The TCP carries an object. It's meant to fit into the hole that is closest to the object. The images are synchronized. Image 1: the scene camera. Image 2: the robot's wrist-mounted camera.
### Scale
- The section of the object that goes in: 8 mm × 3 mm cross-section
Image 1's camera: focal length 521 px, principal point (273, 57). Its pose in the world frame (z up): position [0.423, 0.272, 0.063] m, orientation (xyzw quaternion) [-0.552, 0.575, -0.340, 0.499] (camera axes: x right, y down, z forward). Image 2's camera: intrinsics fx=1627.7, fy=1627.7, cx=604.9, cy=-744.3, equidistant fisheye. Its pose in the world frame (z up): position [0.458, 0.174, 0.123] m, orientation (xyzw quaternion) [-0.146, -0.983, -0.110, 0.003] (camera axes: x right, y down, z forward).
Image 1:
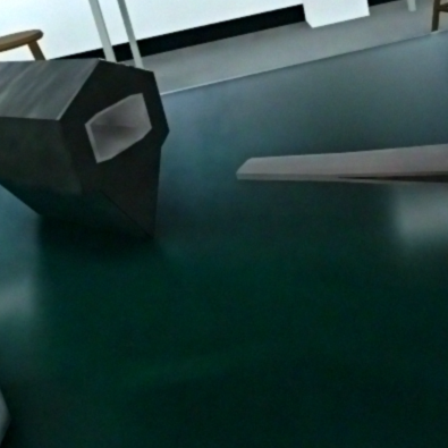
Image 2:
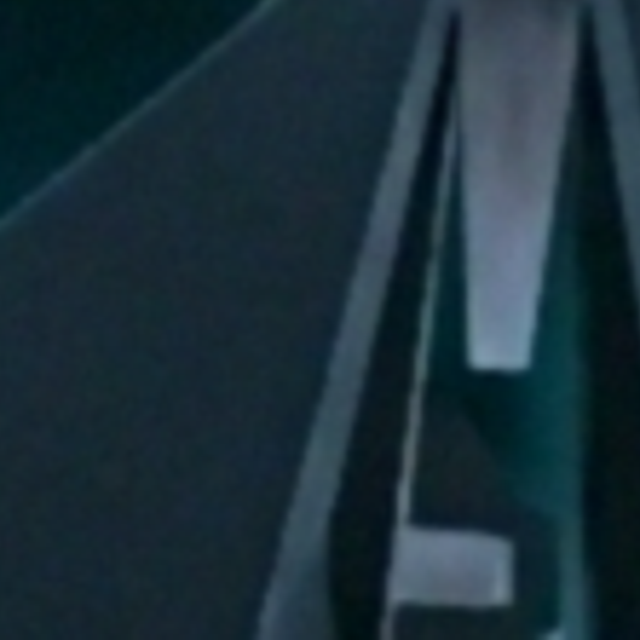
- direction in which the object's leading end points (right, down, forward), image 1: [-0.85, 0.12, 0.51]
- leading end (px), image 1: (244, 168)
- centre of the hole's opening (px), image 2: (435, 566)
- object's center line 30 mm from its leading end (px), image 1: (423, 164)
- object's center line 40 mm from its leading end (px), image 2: (515, 83)
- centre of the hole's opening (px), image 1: (120, 126)
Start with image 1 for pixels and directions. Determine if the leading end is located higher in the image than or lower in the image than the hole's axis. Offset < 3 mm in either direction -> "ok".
lower
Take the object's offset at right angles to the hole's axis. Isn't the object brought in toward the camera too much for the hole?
Yes
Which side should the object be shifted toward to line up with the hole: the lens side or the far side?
the far side
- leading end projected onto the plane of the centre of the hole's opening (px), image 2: (471, 535)
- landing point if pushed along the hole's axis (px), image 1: (113, 154)
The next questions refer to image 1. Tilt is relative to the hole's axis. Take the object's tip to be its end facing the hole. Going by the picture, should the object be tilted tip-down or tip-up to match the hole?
tip-up
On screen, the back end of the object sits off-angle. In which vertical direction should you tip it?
Down
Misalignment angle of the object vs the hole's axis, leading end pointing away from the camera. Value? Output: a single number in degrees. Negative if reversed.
0
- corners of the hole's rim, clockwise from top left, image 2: (372, 528), (502, 539), (501, 603), (366, 592)
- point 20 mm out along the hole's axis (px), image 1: (196, 131)
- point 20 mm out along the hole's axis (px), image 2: (449, 466)
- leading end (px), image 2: (498, 362)
